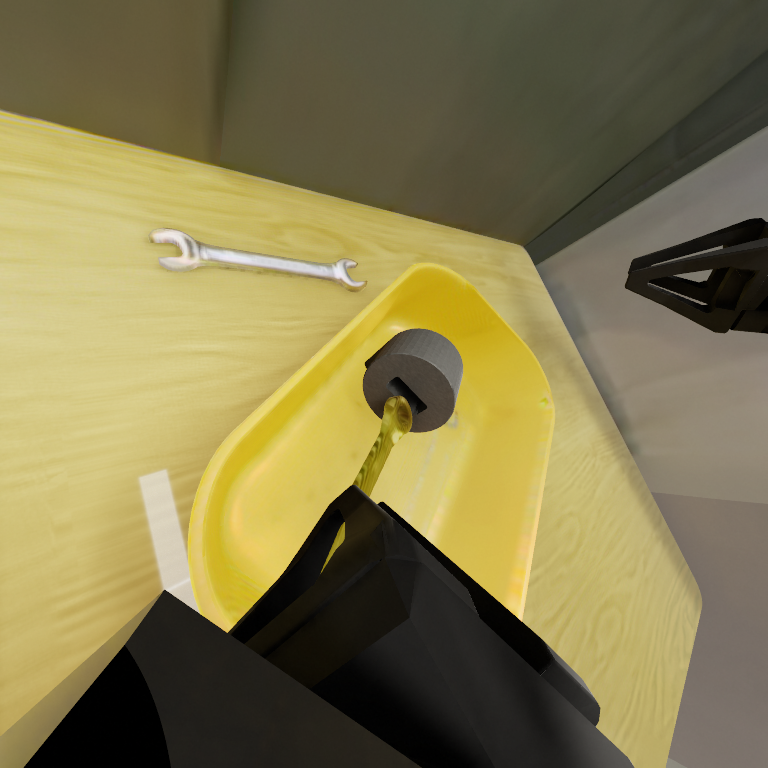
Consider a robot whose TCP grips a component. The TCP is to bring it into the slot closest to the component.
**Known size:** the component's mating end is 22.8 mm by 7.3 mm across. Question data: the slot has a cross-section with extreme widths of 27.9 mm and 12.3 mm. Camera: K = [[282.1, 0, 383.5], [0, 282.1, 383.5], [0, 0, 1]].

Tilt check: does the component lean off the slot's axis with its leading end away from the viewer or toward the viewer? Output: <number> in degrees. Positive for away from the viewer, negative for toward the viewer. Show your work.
If it were straight, the component would be seen about 41° from end-on
It's seen about 42° from end-on
Its tail end leans 42 - 41 = 1° away from the viewer, so its leading end points toward the viewer
Answer: -1
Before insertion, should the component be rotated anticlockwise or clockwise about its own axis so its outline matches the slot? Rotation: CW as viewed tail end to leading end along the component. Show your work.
Across its leading end, its midline runs from (400, 396) to (407, 410)
Matched to the slot, that would run from (397, 397) to (410, 409)
So it's rolled about 20° clockwise
Answer: Anticlockwise
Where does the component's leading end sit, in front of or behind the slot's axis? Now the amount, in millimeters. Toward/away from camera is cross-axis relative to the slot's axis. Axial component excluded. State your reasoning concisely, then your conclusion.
Leading end at (404, 403), slot at (406, 396)
Gap along the axis ≈ 1.2 mm
Pushed straight in, it lands at (404, 402)
Its miss has a component of 6.3 px away from the viewer
Scale that way ≈ 1.24 px/mm
Offset = 6.3 / 1.24 = 5.1 mm
Answer: Behind, 5.1 mm
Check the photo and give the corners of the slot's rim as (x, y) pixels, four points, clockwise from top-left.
(384, 385), (397, 375), (428, 407), (414, 415)
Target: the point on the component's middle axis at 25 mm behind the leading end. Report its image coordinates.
(391, 430)
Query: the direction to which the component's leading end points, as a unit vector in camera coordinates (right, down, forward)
[0.35, -0.54, 0.77]
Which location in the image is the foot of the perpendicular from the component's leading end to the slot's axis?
(405, 397)
